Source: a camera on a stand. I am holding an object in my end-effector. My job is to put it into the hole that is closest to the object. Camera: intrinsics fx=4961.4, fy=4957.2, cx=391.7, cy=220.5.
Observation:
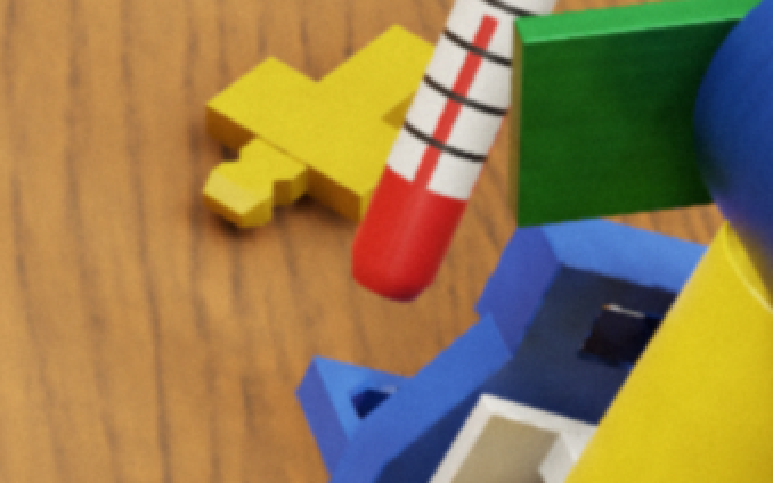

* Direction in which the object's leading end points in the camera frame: [-0.39, 0.90, 0.21]
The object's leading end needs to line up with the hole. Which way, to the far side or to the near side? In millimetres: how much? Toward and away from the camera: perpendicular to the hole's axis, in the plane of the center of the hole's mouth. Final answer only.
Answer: Near side, 3 mm
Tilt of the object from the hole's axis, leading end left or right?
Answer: Right
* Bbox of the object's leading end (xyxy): [345, 271, 418, 306]
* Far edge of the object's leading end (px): (386, 281)
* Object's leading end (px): (381, 289)
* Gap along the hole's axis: 10 mm
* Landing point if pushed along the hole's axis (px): (339, 367)
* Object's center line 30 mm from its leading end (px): (501, 12)
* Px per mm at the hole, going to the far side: 4.6
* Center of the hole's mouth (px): (400, 416)
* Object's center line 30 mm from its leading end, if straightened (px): (515, 40)
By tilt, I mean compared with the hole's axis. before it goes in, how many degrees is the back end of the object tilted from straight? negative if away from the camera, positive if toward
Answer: -13°
